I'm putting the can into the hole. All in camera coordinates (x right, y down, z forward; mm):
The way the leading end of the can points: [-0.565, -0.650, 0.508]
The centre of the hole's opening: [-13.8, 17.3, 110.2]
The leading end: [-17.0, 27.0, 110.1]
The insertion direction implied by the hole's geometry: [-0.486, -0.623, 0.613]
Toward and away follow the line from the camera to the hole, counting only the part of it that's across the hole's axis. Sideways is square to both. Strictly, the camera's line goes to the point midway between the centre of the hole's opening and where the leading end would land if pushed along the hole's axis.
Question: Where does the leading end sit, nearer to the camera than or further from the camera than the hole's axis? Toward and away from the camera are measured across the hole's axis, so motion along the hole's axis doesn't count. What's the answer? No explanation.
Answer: further

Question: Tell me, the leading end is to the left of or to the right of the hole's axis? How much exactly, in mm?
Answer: 7 mm left

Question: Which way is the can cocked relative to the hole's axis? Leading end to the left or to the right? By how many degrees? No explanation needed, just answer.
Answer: 4° left

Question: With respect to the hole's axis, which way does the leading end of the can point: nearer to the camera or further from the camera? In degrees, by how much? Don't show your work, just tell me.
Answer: 6° nearer
